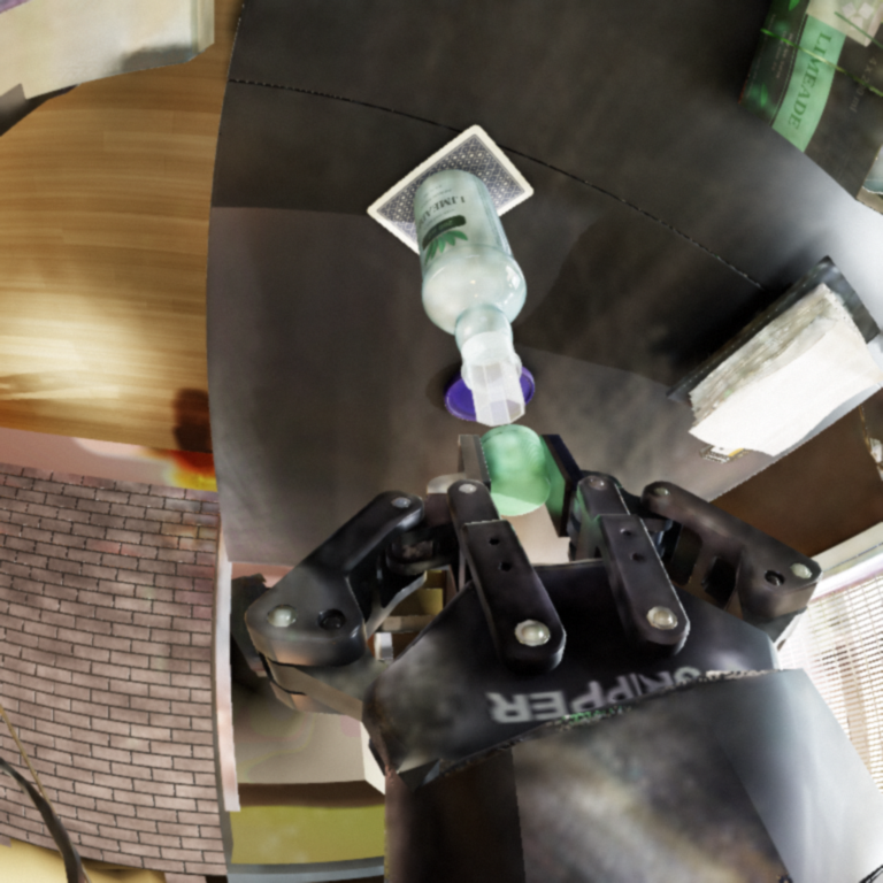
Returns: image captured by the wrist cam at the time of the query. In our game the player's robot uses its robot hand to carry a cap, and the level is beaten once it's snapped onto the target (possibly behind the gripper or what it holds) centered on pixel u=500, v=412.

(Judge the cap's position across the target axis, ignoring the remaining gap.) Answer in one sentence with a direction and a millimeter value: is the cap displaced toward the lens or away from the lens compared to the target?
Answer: It is displaced 1.9 mm away from the lens.
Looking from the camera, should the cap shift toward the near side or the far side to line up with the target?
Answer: Near side
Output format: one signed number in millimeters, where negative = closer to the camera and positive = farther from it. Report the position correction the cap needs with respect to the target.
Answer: -1.9
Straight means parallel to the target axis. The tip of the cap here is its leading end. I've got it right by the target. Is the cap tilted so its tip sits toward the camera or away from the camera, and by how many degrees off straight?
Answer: Tip away from the camera, 18°
